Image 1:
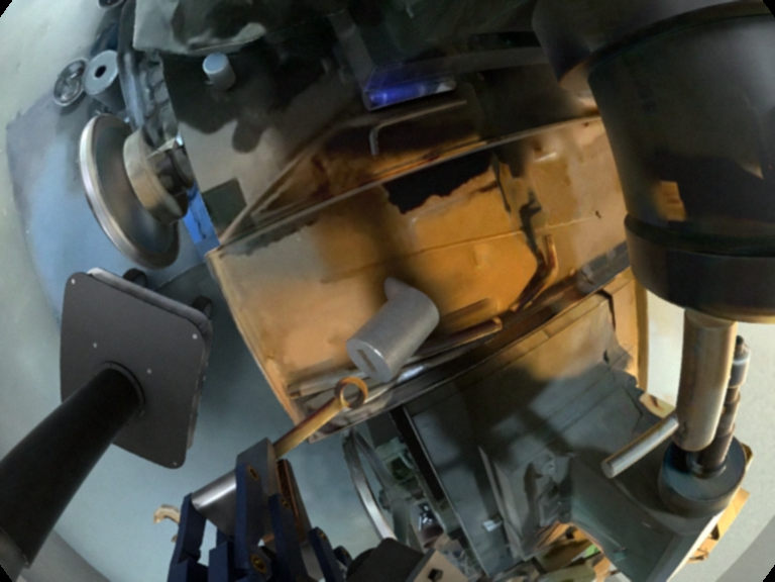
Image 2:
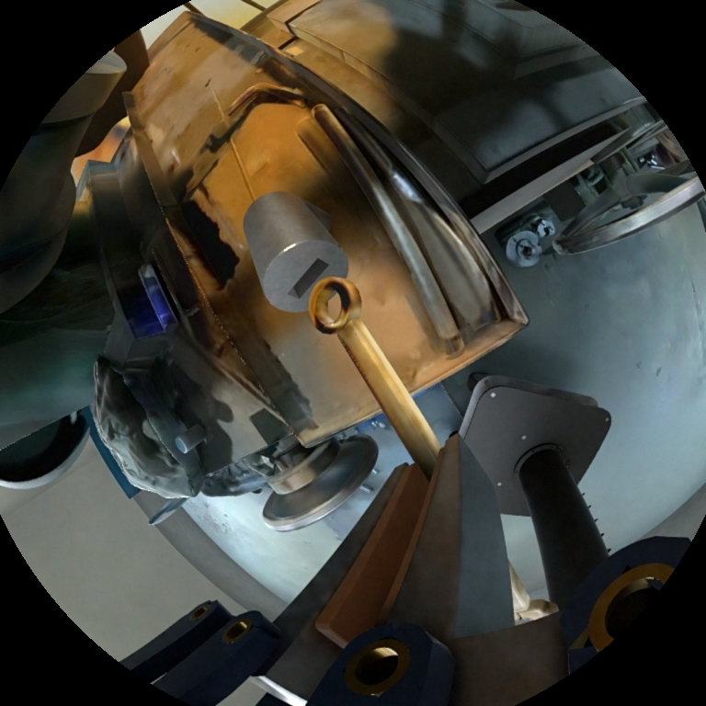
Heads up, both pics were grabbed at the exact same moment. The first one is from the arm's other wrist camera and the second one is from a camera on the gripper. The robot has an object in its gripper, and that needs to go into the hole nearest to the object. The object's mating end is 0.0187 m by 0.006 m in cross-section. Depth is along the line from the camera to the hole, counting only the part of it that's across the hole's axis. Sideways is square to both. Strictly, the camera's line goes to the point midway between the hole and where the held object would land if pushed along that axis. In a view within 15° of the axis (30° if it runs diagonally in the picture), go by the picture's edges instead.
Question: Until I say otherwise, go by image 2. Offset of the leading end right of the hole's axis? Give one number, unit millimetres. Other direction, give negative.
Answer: 3.1
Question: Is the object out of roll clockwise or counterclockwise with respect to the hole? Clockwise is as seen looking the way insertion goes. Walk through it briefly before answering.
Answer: Across its leading end, its midline runs from (313, 296) to (329, 275)
Matched to the hole, that would run from (311, 296) to (331, 275)
So it's rolled about 12° counterclockwise
Answer: Counterclockwise
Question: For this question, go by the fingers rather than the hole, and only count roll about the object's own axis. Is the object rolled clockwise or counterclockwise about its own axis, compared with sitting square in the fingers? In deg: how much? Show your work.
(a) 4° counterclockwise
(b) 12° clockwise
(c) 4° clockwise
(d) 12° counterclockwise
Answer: Across its leading end, its midline runs from (313, 296) to (329, 275)
Square in the fingers, that would run from (311, 296) to (331, 275)
So it's rolled about 12° counterclockwise
Answer: d
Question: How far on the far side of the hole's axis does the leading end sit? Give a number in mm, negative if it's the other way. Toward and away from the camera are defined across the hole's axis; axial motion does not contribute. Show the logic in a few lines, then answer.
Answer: Image 2: leading end at (321, 286), hole at (307, 279)
Image 1: leading end at (362, 382), hole at (367, 361)
Let g be the gap along the axis, d the offset away from image 2's camera, and s the offset to the right in image 2
s ≈ 3.1 mm
In image 2 it looks 4.3 mm out along the axis: 0.68 g + 0.73 d - 0.02 s = 4.3
In image 1 it looks 6.5 mm across the axis (right is positive): -0.8 d + 0.6 s = 6.5
Solving: g = 12.6 mm, d = -5.8 mm
Answer: -5.8
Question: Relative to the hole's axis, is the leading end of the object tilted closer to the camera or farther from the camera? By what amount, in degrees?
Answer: 11° closer
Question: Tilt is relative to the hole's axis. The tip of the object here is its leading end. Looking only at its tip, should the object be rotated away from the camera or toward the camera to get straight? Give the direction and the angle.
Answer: Away from the camera, 11°
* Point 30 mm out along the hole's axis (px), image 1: (335, 395)
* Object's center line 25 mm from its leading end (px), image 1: (330, 409)
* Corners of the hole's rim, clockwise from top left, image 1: (356, 349), (362, 349), (379, 373), (372, 372)
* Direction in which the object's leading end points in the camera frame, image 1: [0.72, -0.53, 0.44]
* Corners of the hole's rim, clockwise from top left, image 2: (317, 257), (329, 264), (299, 299), (286, 294)
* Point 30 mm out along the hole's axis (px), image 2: (338, 334)
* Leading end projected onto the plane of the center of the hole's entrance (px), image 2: (309, 266)
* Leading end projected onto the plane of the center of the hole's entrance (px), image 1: (376, 368)
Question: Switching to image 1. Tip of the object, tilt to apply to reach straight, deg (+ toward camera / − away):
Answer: -8°
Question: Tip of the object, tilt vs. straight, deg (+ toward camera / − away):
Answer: 8°
